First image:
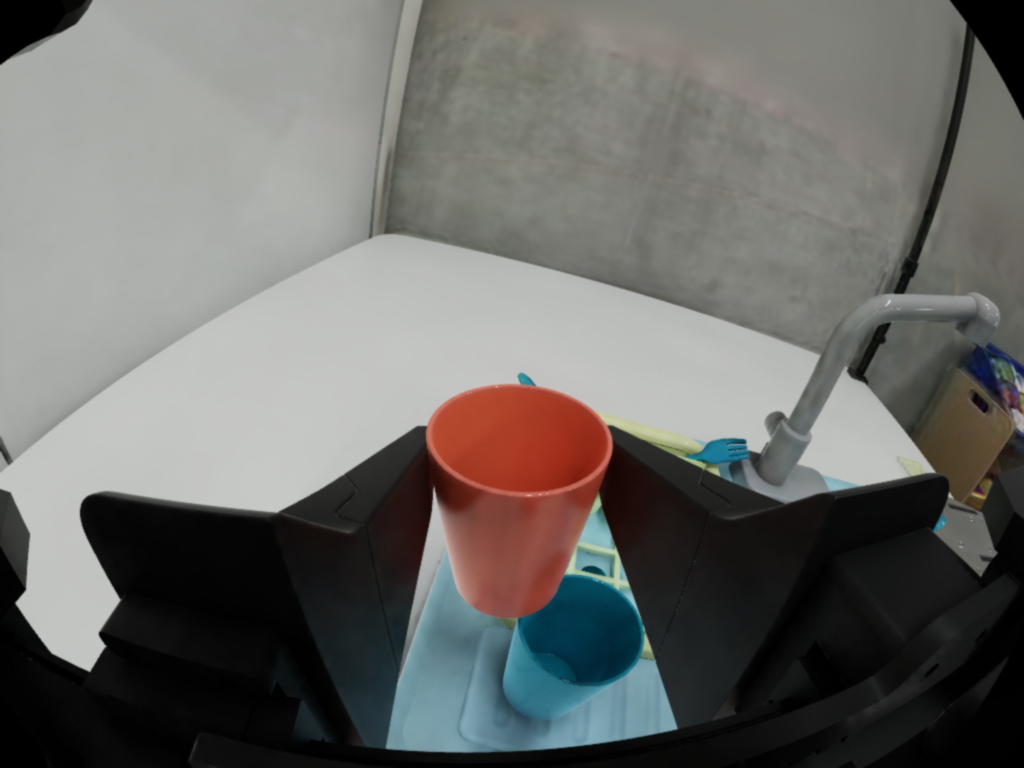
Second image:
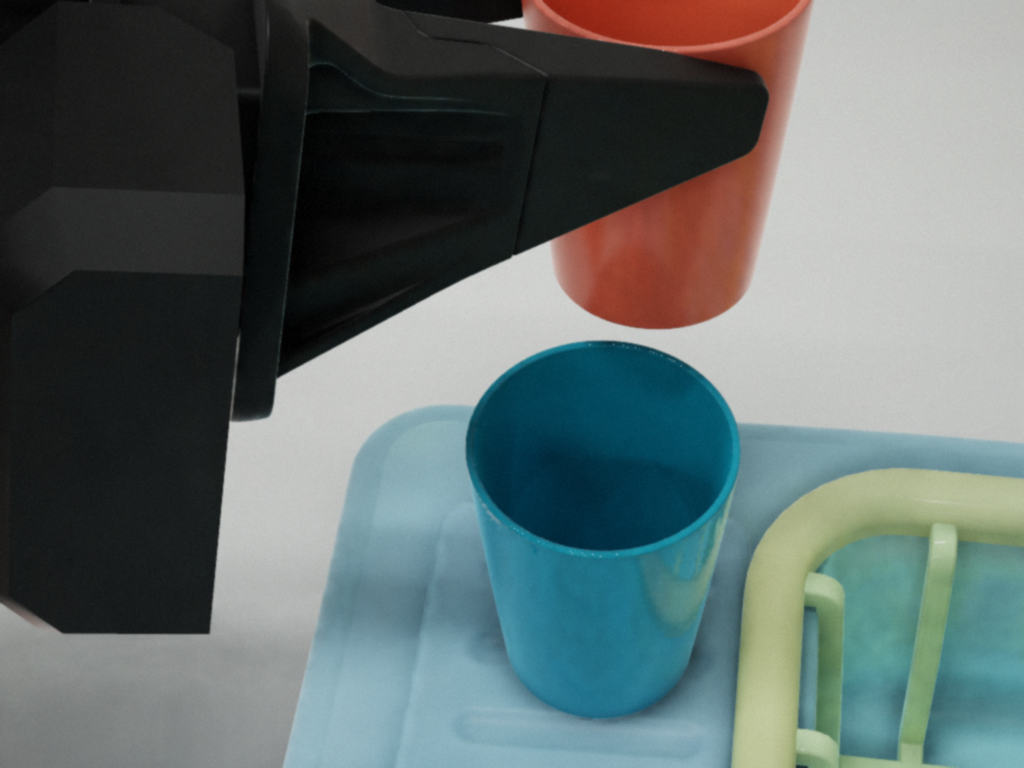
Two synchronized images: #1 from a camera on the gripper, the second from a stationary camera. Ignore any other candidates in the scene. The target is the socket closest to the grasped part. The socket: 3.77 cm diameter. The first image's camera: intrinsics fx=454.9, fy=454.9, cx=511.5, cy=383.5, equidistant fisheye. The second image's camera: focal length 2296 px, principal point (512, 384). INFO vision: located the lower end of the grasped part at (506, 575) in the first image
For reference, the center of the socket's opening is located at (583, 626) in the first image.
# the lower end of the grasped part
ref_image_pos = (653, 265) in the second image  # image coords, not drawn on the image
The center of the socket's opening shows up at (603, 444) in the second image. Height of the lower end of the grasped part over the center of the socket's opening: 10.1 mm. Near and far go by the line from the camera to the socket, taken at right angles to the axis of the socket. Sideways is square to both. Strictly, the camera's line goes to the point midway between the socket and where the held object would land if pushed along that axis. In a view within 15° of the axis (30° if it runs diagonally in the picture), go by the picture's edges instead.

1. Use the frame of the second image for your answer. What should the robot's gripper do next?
Swing the grasped part's top 8 deg toward the viewer, pivoting on its leading end. Move the grasped part 6.8 mm to the left and 26.8 mm toward the viewer. Then push it straight in.

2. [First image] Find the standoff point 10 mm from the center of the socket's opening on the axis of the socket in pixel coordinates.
(594, 610)

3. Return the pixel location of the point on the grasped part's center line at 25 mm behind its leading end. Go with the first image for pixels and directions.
(512, 518)

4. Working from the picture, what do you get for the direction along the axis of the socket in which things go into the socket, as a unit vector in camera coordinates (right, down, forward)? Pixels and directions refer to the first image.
[-0.19, 0.84, 0.51]

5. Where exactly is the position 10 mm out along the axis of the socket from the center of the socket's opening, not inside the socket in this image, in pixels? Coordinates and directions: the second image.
(603, 401)

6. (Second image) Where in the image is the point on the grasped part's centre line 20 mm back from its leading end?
(658, 159)

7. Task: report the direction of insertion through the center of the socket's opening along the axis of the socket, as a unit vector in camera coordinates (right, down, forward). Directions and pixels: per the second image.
[0.02, 0.64, 0.77]

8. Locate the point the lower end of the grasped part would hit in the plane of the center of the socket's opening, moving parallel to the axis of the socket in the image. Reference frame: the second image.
(651, 309)

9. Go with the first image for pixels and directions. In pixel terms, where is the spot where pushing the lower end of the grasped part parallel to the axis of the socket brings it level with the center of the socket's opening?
(500, 593)
